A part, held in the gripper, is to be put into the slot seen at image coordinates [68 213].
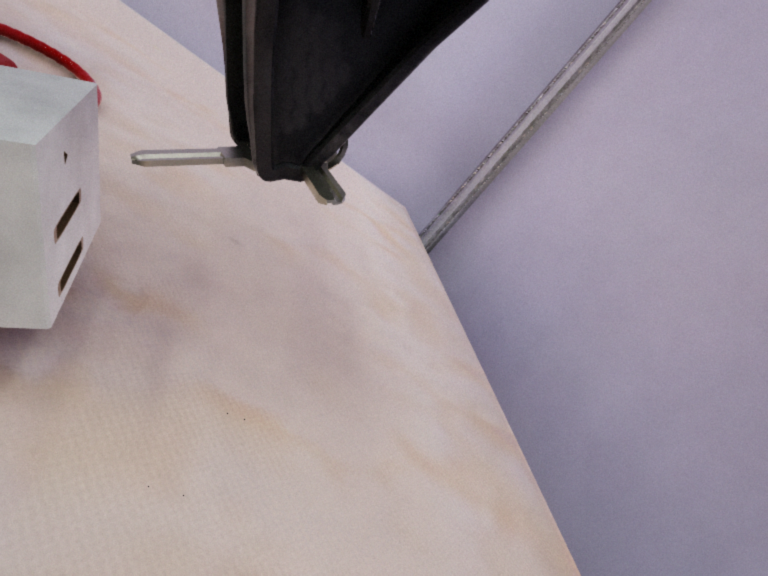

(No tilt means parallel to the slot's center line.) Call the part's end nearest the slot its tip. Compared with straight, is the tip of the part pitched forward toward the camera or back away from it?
The tip is pitched forward toward the camera.

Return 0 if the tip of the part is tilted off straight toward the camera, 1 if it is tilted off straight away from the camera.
0

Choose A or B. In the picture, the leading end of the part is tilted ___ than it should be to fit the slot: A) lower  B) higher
A

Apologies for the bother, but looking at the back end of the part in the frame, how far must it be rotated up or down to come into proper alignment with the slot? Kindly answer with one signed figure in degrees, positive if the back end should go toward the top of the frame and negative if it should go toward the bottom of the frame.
-11°

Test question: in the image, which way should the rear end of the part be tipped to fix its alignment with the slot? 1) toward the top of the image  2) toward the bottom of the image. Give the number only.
2

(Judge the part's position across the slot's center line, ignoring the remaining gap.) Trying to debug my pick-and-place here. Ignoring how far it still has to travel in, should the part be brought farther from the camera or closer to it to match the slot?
Closer

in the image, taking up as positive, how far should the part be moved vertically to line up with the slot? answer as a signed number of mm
-12.5 mm
